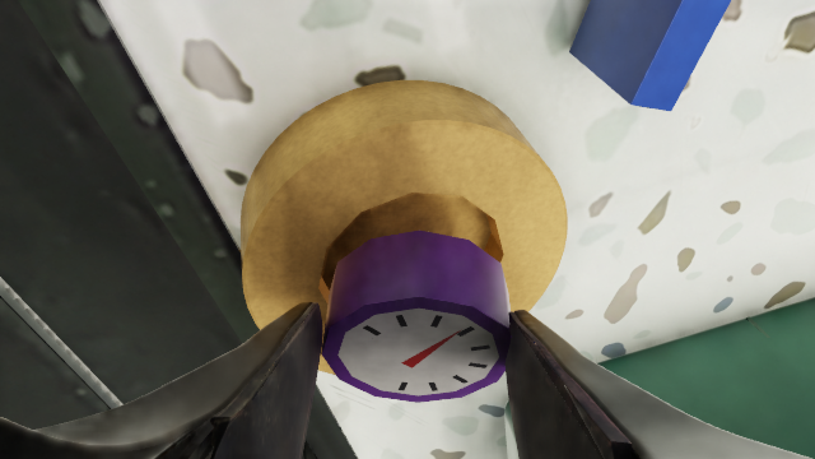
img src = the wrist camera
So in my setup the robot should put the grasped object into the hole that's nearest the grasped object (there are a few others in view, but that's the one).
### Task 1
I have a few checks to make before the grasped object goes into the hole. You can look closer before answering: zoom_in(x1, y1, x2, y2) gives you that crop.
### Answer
zoom_in(250, 80, 620, 450)
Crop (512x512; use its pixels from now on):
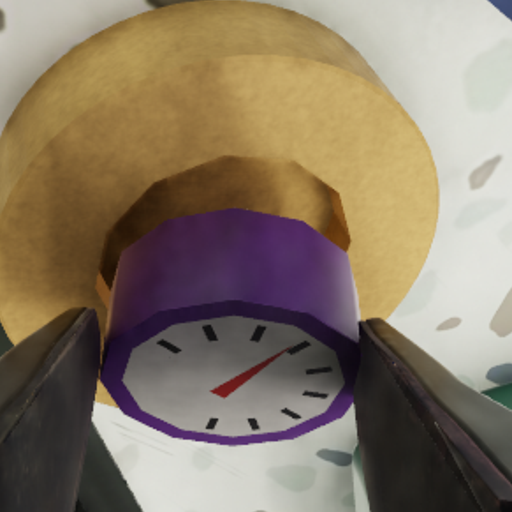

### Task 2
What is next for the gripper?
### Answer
Tilt the grasped object's tail end 16° right and 4° toward the camera, pivoting on its leading end. Then push it straight in.

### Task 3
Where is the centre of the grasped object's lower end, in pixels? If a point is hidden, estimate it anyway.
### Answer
[233, 291]

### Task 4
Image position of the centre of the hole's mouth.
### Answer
[226, 263]

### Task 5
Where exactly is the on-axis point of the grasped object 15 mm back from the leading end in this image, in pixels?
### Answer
[233, 357]

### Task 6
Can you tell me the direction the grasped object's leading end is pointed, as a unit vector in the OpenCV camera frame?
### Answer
[0.02, -0.72, 0.69]

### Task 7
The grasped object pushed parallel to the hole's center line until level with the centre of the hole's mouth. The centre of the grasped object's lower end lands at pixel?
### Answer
[223, 263]
